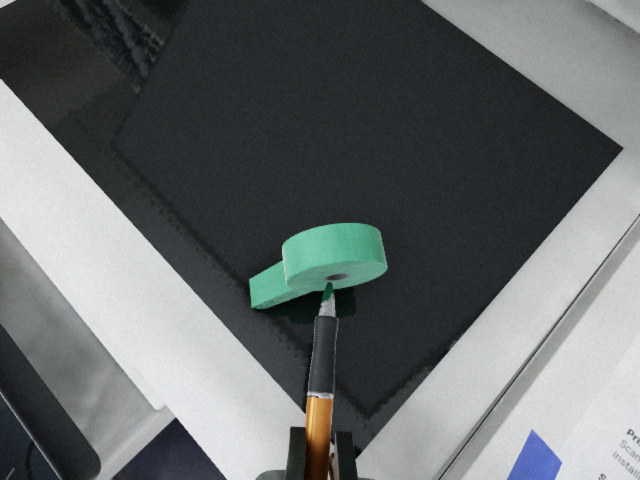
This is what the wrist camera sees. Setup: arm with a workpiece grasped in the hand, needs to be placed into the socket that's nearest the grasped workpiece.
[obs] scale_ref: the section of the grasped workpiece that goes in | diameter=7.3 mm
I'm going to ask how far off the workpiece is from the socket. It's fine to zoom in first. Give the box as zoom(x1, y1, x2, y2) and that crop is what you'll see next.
zoom(280, 250, 380, 350)
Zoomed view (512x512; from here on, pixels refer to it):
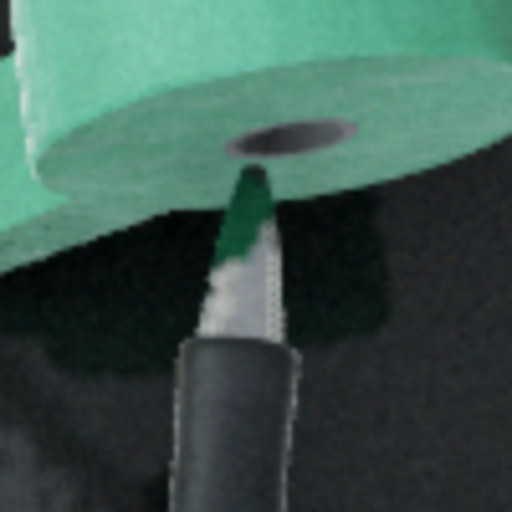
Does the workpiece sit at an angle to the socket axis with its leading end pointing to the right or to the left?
right
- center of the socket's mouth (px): (291, 139)
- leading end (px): (254, 168)
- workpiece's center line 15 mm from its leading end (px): (242, 316)
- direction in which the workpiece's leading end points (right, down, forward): [0.09, -0.93, 0.36]
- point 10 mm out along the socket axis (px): (307, 235)
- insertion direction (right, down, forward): [-0.14, -0.93, 0.35]
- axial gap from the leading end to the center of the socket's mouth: 2 mm
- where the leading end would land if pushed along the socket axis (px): (251, 145)
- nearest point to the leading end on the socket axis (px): (295, 162)
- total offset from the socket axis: 4 mm
